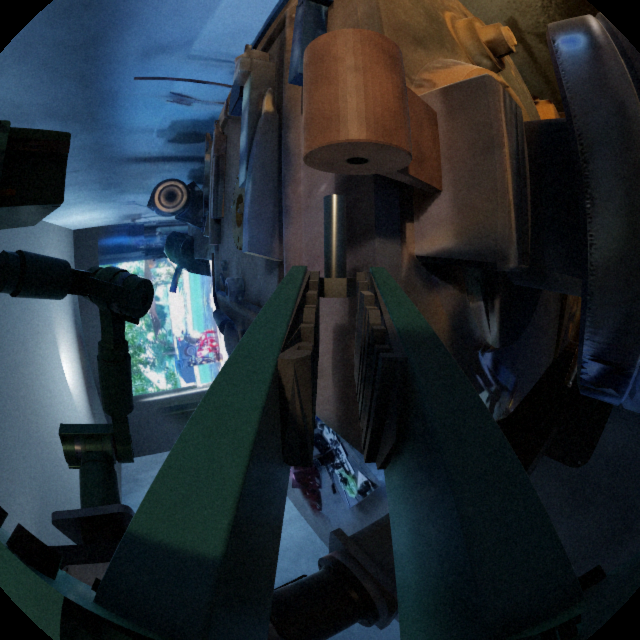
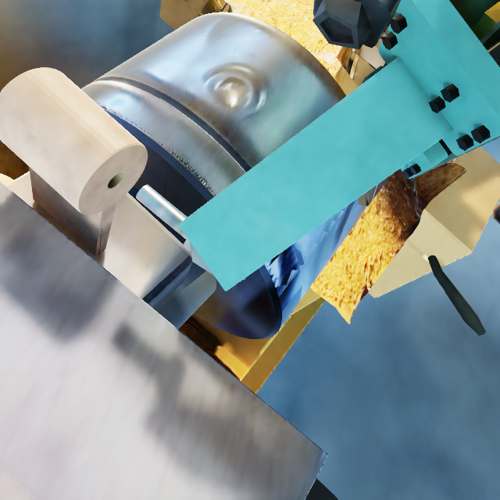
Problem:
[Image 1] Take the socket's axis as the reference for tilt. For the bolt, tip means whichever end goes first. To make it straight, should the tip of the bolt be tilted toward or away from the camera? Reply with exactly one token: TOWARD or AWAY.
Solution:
TOWARD
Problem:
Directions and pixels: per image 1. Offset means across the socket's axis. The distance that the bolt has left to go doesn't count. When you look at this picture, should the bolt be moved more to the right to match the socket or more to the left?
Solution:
right
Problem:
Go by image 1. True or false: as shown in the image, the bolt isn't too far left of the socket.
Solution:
False
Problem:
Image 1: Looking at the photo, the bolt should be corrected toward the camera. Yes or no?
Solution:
No
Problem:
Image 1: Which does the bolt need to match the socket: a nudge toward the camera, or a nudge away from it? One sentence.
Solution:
It needs a nudge away from the camera.
